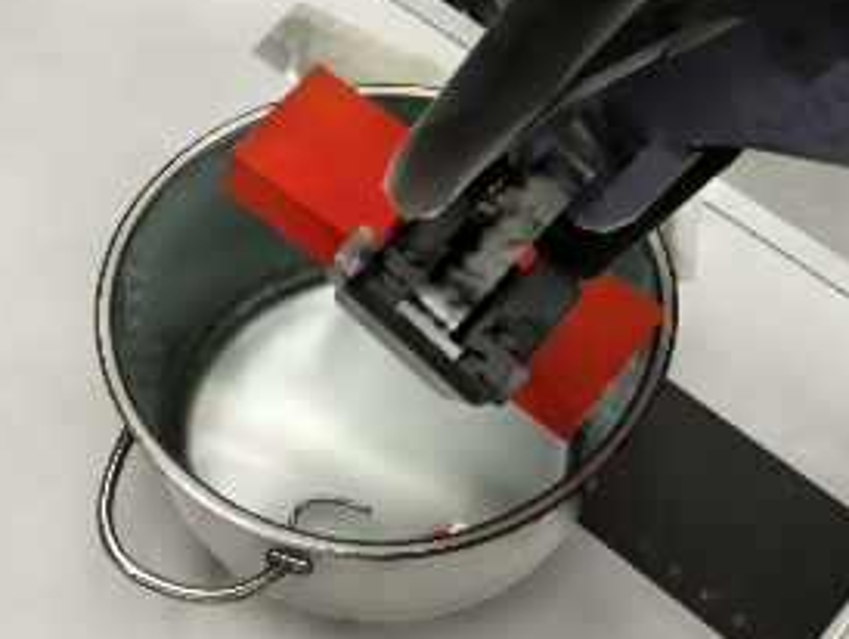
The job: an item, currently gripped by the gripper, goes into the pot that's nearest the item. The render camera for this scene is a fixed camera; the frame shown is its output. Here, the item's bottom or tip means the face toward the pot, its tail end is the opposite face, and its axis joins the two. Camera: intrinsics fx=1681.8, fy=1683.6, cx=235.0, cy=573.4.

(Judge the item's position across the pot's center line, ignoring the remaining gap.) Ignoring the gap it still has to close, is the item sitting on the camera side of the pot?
No

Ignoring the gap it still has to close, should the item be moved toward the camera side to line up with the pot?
Yes

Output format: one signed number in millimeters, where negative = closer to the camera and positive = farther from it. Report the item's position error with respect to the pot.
2

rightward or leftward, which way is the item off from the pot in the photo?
rightward

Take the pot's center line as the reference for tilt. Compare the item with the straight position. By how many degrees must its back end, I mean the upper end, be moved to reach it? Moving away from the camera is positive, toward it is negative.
+6°

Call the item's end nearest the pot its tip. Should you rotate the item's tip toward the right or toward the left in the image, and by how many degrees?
Toward the right, 9°
